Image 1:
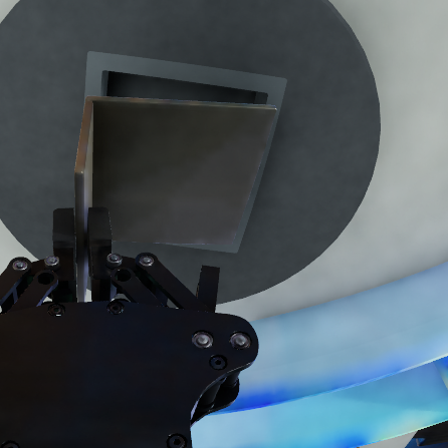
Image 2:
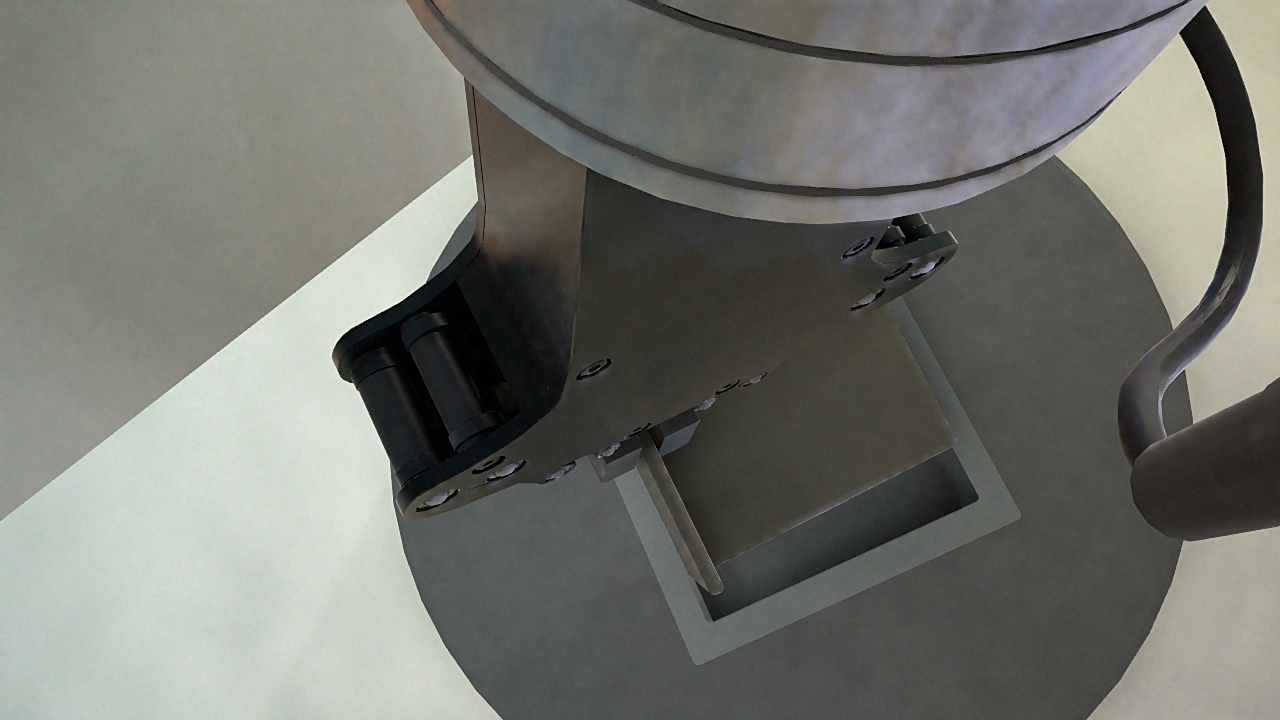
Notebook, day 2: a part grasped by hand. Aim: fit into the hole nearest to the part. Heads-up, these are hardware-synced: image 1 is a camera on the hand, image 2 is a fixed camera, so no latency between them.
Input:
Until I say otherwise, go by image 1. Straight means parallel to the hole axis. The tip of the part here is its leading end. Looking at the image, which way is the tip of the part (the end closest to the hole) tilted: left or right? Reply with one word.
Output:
left
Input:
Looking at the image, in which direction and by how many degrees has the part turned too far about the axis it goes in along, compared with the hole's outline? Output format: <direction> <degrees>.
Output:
counterclockwise 2.1
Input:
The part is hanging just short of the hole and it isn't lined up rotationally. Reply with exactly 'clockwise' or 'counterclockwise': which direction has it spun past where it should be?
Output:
counterclockwise
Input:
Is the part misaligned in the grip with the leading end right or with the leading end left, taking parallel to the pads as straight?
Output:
Right
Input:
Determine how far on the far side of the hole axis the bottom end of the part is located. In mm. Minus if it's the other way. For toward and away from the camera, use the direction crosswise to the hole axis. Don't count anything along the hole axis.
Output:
-9
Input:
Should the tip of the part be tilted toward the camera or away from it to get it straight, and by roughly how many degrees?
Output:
Away from the camera, 11.6°
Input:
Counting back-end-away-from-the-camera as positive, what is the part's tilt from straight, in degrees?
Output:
11.6 degrees
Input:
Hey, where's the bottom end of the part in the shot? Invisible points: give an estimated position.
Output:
x=170, y=179
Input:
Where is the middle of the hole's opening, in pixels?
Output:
x=172, y=163
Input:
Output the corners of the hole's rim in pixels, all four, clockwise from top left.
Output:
x=102, y=70, x=268, y=93, x=228, y=240, x=89, y=220
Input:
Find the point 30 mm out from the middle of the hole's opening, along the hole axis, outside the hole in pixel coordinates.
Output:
x=169, y=200
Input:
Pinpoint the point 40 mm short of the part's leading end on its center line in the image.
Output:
x=175, y=258
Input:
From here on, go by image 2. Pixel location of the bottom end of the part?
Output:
x=747, y=356
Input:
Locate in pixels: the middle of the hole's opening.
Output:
x=770, y=411
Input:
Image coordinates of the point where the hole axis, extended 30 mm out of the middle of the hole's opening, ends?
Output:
x=768, y=385
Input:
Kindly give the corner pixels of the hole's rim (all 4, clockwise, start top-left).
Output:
x=578, y=330, x=827, y=215, x=980, y=499, x=707, y=624
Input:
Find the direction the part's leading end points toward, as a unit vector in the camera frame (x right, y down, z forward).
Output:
[-0.05, 0.12, 0.99]
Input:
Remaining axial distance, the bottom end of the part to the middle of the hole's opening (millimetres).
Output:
28 mm
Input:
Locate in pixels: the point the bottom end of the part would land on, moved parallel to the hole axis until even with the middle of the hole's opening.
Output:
x=750, y=382
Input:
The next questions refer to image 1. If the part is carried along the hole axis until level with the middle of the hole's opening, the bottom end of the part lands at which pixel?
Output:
x=172, y=146
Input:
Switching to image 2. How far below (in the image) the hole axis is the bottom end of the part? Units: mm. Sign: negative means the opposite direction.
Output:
-8
